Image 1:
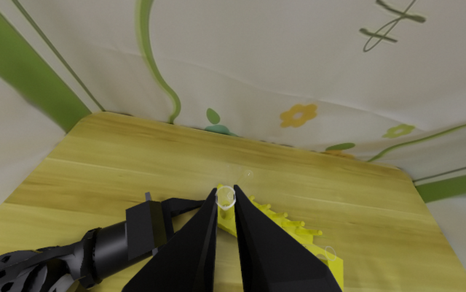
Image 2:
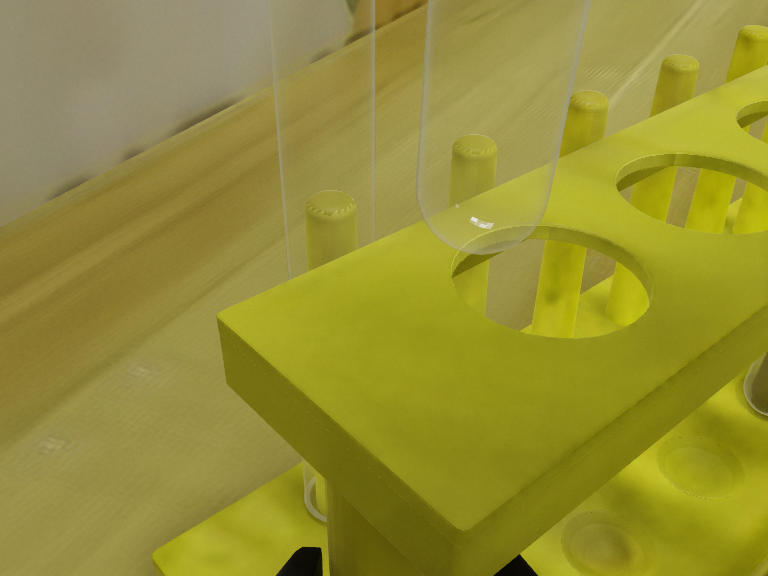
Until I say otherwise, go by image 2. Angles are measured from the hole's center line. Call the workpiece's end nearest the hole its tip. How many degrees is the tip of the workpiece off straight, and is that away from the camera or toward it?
9°, away from the camera
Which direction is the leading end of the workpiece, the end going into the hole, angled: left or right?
left
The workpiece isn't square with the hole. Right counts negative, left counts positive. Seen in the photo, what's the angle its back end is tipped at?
-3°
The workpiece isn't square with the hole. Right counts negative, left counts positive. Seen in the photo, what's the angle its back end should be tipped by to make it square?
3°
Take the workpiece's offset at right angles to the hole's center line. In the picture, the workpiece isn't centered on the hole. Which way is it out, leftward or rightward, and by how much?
Leftward, 8.9 mm
